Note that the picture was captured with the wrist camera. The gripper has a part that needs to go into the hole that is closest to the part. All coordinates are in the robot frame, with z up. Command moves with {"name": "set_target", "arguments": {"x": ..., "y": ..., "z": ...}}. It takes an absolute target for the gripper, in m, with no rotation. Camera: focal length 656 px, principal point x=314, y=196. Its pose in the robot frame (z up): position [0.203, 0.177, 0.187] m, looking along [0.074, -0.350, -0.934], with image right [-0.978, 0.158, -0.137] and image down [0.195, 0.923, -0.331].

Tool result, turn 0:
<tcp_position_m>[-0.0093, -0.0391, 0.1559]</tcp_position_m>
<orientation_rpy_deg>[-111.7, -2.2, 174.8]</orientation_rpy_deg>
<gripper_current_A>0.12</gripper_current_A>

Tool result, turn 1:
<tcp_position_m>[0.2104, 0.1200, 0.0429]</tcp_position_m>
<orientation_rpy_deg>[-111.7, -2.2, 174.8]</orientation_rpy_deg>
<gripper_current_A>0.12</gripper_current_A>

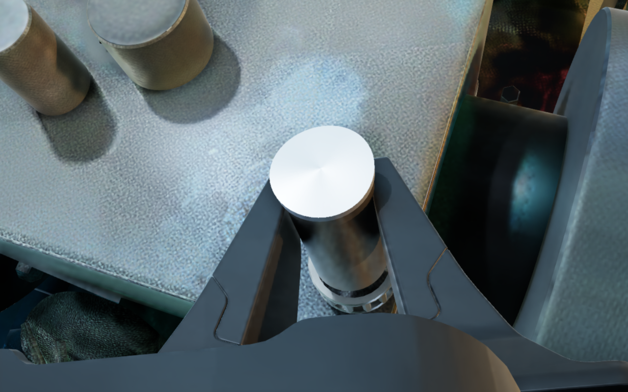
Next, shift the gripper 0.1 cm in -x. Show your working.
Now at [0.2104, 0.1200, 0.0429]
Move by [-0.0010, 0.0000, 0.0000]
x: 0.2104 - 0.0010 = 0.2094
y: 0.1200 + 0.0000 = 0.1200
z: 0.0429 + 0.0000 = 0.0429
Answer: {"name": "set_target", "arguments": {"x": 0.2094, "y": 0.1200, "z": 0.0429}}

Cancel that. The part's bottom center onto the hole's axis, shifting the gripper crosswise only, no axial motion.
{"name": "set_target", "arguments": {"x": 0.2104, "y": 0.1197, "z": 0.0429}}

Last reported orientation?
[-111.7, -2.2, 174.8]
